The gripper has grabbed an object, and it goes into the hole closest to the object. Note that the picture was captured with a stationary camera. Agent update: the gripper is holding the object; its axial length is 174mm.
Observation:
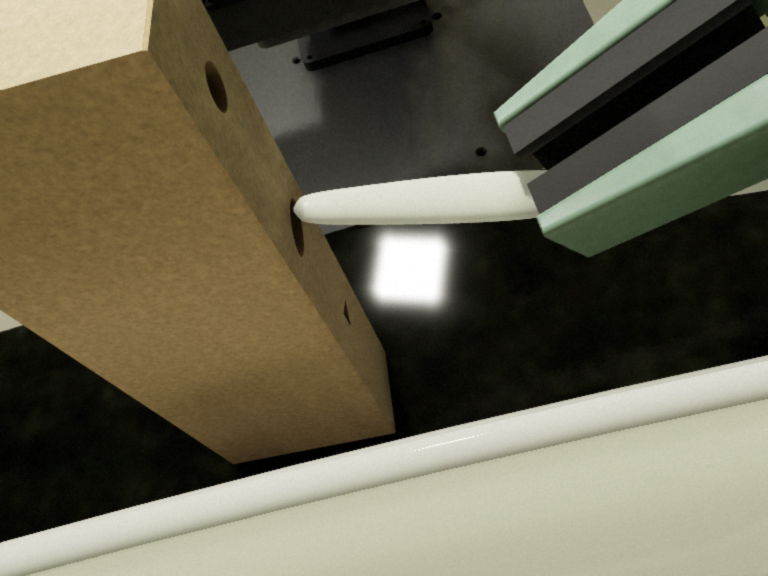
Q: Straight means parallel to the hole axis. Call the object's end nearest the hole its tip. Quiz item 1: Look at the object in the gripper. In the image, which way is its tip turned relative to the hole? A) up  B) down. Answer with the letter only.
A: A
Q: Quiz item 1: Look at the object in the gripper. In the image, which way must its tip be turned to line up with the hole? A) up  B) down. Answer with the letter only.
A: B
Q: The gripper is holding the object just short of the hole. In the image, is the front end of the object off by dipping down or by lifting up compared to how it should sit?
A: up
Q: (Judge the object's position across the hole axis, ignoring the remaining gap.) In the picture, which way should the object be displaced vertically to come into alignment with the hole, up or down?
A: Down
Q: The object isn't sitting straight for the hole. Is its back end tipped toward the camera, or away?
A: Away
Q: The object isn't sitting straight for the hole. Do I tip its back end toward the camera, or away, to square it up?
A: Toward
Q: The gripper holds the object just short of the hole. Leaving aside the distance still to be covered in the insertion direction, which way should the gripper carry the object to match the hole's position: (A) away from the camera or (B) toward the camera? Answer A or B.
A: A
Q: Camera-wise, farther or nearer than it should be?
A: Nearer
